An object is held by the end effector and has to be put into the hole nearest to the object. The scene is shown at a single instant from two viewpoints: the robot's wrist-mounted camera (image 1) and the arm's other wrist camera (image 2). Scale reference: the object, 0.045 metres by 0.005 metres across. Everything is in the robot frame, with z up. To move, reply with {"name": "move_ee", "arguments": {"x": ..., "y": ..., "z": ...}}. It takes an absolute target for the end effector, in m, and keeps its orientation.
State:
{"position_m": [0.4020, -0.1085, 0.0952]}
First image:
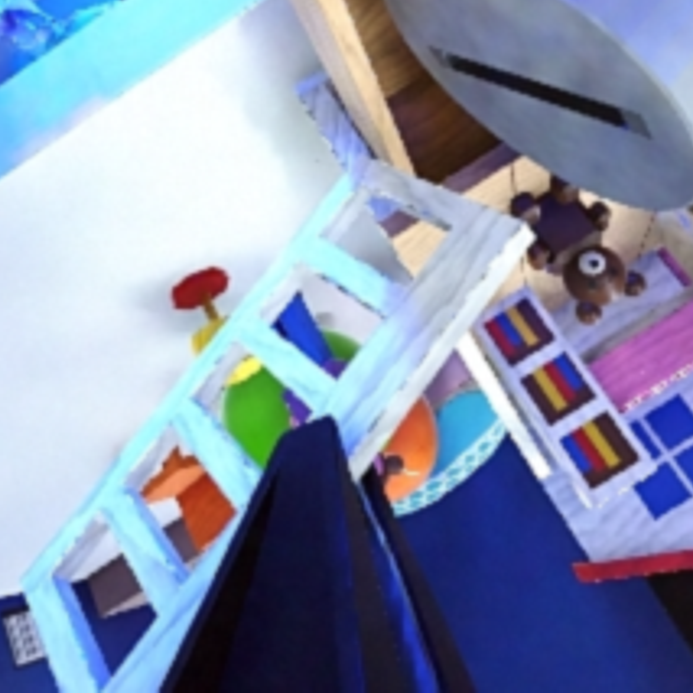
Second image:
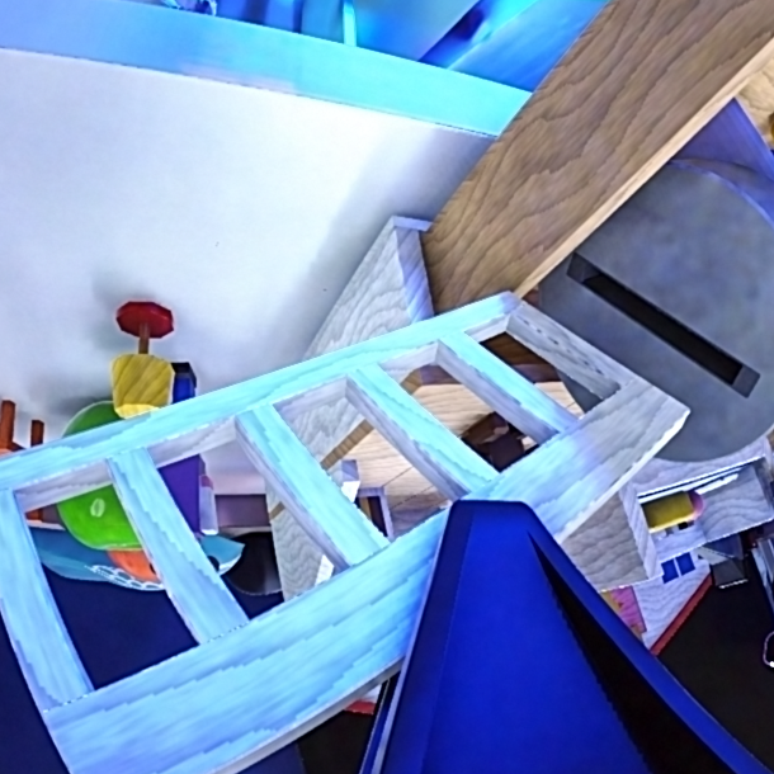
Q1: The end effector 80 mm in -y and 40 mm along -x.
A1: {"name": "move_ee", "arguments": {"x": 0.3620, "y": -0.1885, "z": 0.0952}}
